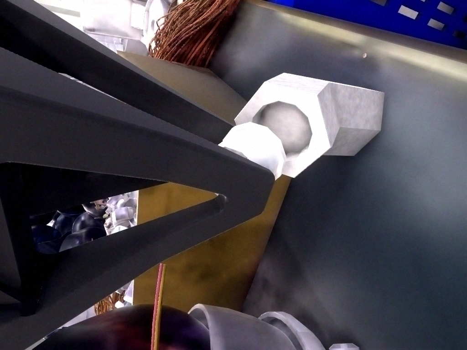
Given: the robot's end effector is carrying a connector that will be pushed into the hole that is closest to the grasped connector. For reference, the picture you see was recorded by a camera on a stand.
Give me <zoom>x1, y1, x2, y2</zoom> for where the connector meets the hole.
<zoom>180, 80, 350, 250</zoom>
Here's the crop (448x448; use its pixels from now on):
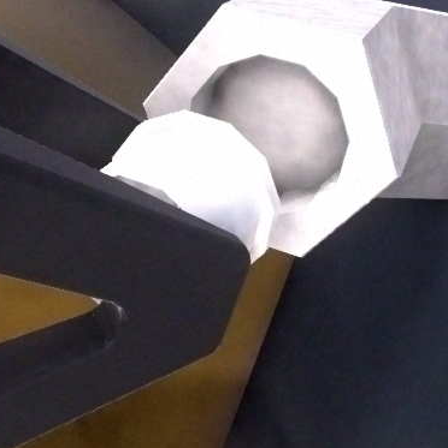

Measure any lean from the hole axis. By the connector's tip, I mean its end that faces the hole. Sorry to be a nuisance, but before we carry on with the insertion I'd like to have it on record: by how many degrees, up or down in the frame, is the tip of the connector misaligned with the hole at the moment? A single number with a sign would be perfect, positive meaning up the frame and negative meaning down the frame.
+3°

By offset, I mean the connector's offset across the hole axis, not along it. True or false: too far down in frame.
True

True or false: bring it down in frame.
False

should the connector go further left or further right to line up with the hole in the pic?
further right

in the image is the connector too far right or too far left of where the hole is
too far left

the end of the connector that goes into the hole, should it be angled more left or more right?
left

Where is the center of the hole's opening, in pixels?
(263, 139)

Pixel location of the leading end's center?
(194, 196)

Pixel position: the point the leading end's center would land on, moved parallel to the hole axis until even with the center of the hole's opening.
(235, 155)

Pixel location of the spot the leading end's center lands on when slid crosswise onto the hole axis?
(225, 178)
